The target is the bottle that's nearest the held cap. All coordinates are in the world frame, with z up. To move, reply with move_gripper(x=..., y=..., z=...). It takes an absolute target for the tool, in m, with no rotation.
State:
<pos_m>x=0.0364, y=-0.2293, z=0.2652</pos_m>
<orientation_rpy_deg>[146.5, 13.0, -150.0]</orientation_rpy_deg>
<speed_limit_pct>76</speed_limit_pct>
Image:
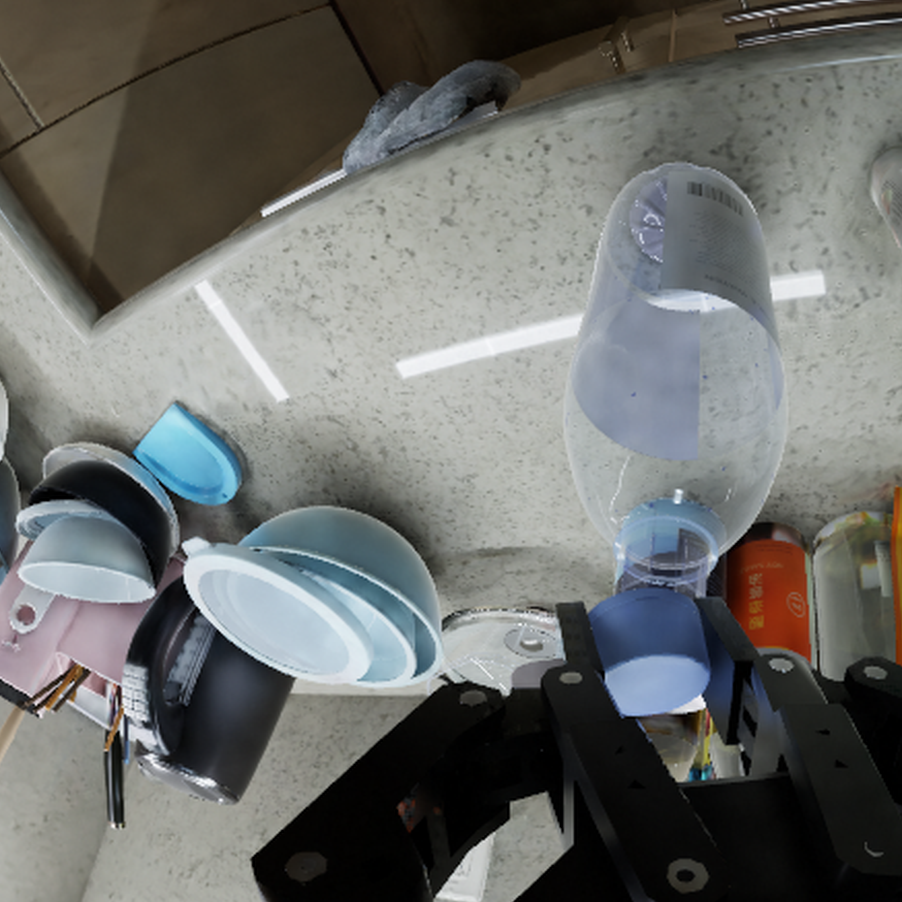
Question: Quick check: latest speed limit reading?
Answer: 76%
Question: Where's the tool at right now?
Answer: x=0.0364, y=-0.2293, z=0.2652
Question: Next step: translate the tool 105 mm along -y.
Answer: move_gripper(x=0.0364, y=-0.3343, z=0.2652)
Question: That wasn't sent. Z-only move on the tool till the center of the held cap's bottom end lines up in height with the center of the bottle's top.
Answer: move_gripper(x=0.0364, y=-0.2293, z=0.2515)
